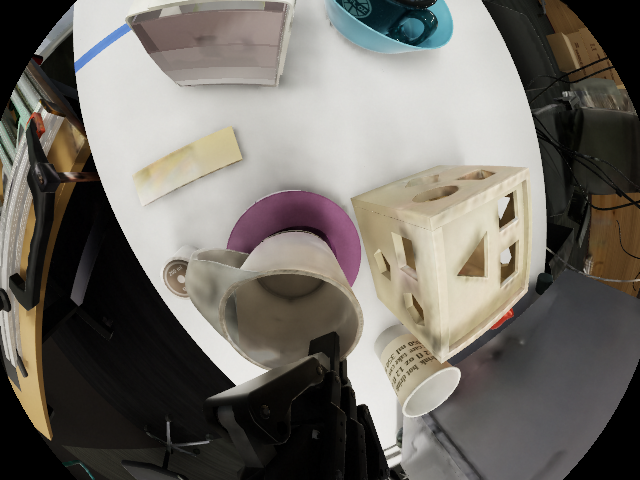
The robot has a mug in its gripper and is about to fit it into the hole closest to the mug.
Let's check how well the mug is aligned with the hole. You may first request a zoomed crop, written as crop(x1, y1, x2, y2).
crop(210, 190, 410, 390)
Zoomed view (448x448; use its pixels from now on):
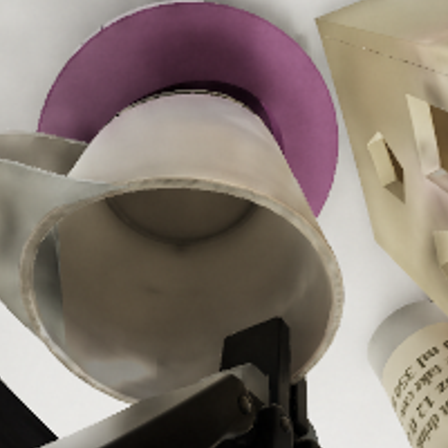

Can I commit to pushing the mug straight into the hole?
No. Tilt the mug's back end 6° to the right, pivoting on its leading end. Shift the mug 0.59 cm to the right and 0.20 cm further from the camera. Then slide it straight in.
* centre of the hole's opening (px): (192, 161)
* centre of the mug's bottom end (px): (182, 170)
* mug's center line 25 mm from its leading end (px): (182, 192)
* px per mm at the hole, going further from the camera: 2.0
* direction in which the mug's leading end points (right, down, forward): [-0.12, -0.24, 0.96]

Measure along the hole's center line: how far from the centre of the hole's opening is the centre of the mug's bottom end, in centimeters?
Unclear at this size: roughly 0.30 to 2.80 cm. A closer look would help.
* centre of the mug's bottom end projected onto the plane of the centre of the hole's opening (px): (179, 161)
